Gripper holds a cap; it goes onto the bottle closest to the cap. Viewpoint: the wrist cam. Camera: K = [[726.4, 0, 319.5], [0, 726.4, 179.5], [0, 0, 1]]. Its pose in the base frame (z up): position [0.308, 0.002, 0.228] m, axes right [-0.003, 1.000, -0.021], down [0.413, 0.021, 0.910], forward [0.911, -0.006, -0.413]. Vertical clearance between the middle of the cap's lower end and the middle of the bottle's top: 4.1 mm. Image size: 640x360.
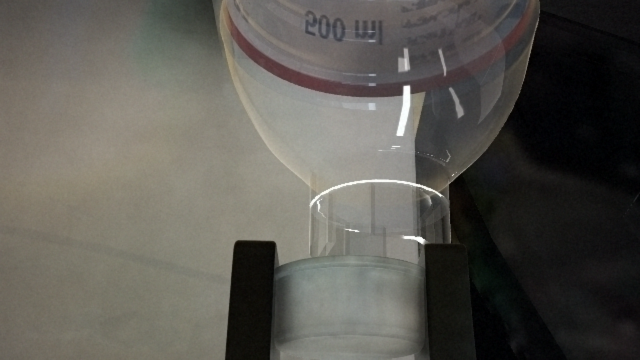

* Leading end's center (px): (349, 278)
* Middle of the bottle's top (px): (379, 254)
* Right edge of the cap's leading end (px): (432, 278)
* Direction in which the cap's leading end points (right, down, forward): [0.01, -0.92, 0.40]
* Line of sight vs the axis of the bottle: 71.4°
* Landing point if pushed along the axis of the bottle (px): (349, 257)
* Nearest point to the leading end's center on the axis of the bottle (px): (379, 276)
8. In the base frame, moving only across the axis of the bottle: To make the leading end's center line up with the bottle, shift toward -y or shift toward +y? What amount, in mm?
+y, 5 mm
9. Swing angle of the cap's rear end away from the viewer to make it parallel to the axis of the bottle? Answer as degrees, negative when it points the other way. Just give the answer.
-1.1
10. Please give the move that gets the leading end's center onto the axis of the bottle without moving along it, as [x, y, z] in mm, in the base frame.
[-2.1, 5.3, 0.0]
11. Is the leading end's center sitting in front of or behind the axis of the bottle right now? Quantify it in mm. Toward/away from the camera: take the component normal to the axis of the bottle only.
Behind, 2 mm
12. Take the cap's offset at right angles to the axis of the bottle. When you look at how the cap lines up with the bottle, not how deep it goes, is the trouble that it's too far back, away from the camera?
Yes
